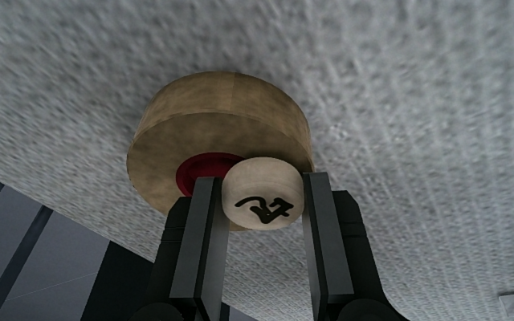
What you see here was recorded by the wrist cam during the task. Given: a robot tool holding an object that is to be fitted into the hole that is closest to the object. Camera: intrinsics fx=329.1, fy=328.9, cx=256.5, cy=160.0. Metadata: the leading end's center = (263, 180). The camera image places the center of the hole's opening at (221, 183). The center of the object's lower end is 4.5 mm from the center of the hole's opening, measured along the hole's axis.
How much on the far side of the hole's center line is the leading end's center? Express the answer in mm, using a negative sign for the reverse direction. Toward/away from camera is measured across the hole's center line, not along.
-9

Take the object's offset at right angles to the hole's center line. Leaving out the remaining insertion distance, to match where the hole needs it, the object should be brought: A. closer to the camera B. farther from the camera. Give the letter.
B
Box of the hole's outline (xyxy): [182, 157, 260, 206]
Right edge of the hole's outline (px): (260, 186)
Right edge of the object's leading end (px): (301, 183)
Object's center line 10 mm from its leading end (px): (263, 207)
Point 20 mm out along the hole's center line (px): (214, 236)
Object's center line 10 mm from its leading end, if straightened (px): (262, 207)
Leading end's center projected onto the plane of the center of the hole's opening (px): (263, 169)
